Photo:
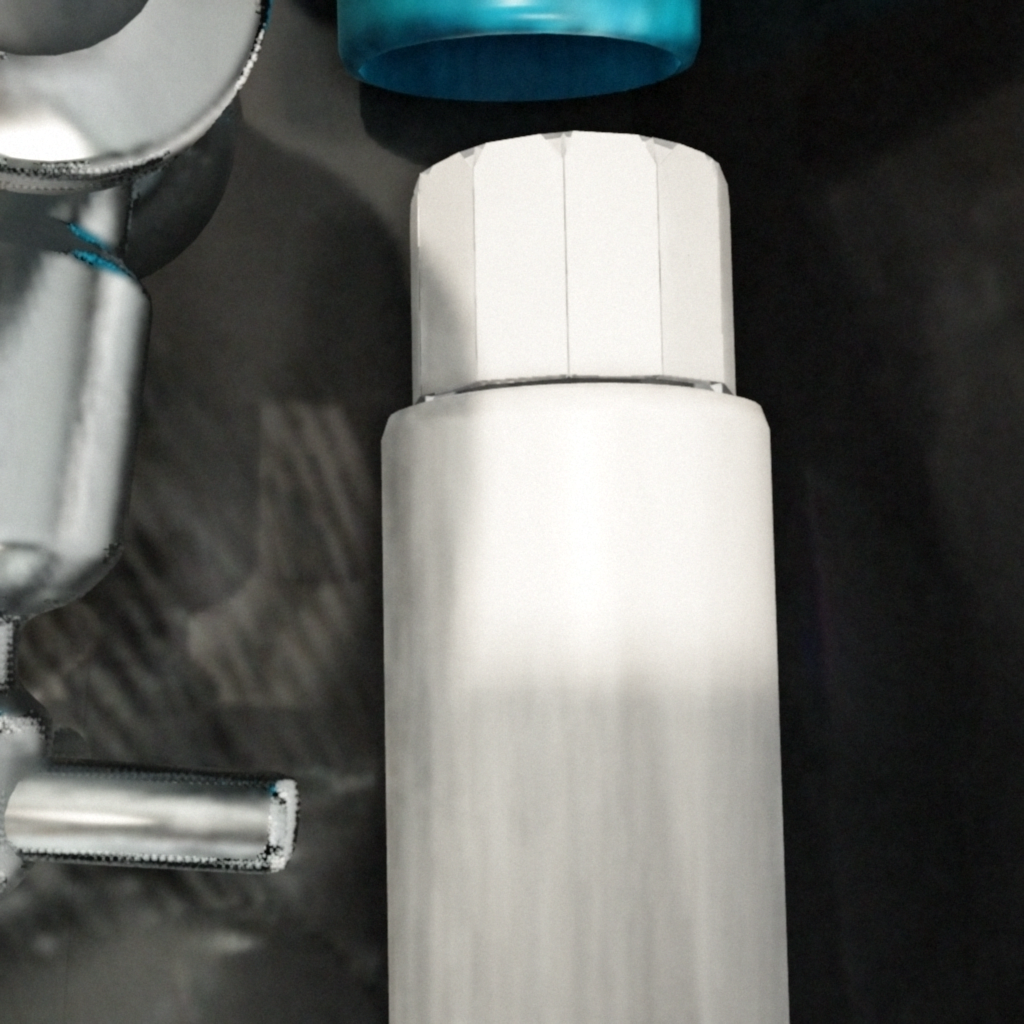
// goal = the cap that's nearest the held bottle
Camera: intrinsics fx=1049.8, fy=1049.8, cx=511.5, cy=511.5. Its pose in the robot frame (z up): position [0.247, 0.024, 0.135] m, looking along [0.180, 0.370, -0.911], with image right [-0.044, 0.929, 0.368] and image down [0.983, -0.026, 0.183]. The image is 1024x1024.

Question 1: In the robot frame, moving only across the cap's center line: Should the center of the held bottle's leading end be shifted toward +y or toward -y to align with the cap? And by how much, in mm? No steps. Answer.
1.7 mm -y
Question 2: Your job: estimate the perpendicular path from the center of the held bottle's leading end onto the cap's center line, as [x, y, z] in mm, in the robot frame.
[0.1, -1.7, -8.8]
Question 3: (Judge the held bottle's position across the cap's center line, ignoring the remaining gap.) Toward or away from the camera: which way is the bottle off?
Toward the camera
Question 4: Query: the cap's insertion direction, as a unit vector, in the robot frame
[-1.00, -0.07, 0.00]
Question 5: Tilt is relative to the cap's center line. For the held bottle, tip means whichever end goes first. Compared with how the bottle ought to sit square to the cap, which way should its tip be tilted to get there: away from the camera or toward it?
Toward it
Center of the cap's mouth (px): [519, 70]
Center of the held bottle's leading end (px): [567, 195]
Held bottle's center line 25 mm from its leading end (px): [573, 429]
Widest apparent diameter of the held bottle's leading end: 315 px
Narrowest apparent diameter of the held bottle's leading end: 112 px
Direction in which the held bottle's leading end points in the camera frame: [-0.02, -1.00, 0.05]
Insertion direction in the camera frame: [-0.02, -0.98, -0.20]
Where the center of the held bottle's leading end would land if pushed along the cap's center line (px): [566, 54]
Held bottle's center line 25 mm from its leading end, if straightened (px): [570, 429]
